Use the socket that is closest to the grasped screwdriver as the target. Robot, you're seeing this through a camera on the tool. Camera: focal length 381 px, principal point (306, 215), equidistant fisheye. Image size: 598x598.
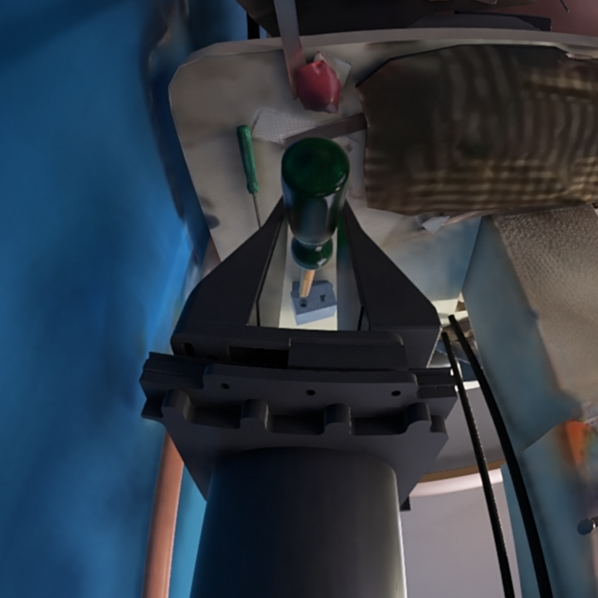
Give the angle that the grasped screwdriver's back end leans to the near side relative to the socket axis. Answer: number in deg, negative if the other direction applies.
+5
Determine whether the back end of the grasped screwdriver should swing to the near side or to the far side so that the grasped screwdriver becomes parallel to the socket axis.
far side
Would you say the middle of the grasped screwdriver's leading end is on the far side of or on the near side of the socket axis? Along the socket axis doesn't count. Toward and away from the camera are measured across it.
far side
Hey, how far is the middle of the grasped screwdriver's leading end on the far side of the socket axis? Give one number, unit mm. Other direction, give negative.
+5.5
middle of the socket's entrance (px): (303, 302)
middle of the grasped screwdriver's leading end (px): (303, 296)
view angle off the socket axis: 16°
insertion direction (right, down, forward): [-0.02, 0.49, 0.87]
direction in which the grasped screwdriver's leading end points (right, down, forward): [-0.02, 0.41, 0.91]
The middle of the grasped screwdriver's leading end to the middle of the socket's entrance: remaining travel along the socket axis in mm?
Can't tell exactly from this far: probably 0 to 9 mm. A closer look would help.
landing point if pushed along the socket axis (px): (303, 296)
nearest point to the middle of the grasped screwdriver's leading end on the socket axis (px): (303, 302)
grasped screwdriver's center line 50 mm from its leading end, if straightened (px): (304, 275)
